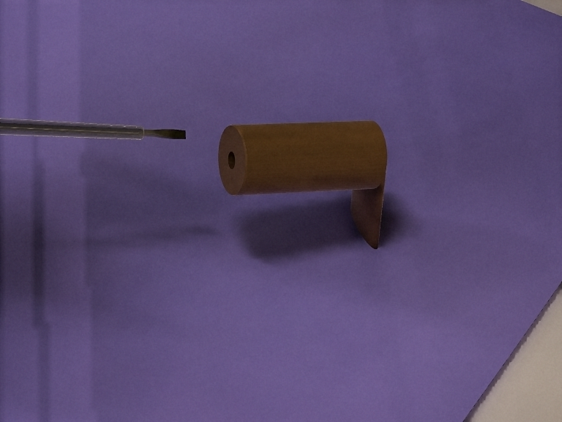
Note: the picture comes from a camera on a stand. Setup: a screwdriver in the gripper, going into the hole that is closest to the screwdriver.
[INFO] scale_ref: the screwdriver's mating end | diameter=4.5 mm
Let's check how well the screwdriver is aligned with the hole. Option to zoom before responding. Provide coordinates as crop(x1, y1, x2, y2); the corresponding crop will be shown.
crop(90, 40, 270, 220)
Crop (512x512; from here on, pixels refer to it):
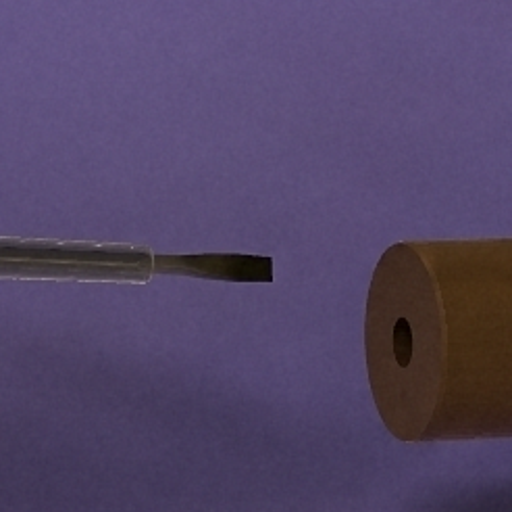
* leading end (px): [271, 269]
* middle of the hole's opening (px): [402, 342]
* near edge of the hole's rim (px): [412, 342]
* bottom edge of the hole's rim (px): [403, 367]
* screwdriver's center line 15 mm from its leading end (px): [143, 263]
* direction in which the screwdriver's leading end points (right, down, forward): [0.92, 0.03, 0.38]
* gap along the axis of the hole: 15.4 mm
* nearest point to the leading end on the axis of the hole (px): [275, 347]
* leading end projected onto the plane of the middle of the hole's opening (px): [398, 265]
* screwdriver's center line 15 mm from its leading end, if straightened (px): [144, 273]
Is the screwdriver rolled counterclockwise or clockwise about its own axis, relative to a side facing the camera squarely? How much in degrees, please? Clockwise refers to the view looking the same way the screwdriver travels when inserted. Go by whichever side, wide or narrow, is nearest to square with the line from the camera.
12.7° counterclockwise
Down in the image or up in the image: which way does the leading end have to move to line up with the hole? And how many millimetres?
8.7 mm down
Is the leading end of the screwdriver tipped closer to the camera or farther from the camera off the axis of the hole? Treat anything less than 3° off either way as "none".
none
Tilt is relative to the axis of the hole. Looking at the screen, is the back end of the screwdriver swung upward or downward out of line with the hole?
upward
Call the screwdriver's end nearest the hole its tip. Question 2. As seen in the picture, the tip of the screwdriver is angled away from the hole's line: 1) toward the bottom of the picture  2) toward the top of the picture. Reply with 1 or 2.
1
